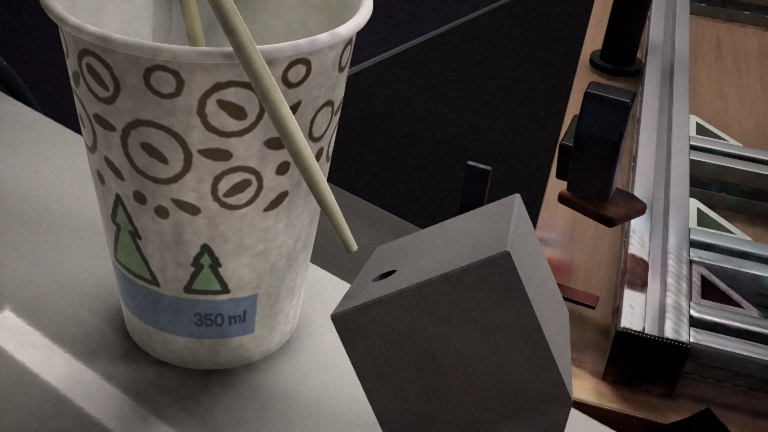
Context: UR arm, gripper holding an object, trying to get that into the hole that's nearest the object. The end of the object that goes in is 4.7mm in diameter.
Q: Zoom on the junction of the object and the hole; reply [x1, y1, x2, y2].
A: [260, 180, 440, 360]
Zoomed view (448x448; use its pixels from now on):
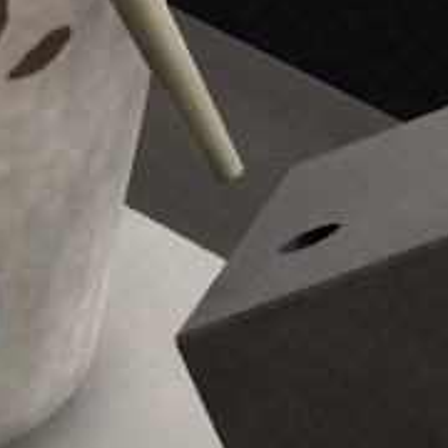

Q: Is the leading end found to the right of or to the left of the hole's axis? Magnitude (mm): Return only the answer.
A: 4 mm left

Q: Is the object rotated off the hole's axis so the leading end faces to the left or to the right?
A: Right

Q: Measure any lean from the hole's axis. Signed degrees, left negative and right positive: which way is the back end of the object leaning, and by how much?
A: -4°

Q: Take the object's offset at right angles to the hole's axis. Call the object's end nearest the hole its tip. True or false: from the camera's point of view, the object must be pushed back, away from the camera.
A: True

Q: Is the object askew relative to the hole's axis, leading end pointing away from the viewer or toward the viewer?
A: Toward
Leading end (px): [232, 179]
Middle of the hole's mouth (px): [308, 238]
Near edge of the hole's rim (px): [311, 245]
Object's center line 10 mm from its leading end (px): [182, 83]
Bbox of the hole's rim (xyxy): [276, 223, 340, 254]
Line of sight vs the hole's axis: 78°
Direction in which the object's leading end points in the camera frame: [0.46, 0.89, 0.03]
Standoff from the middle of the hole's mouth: 9 mm
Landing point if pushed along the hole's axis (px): [269, 261]
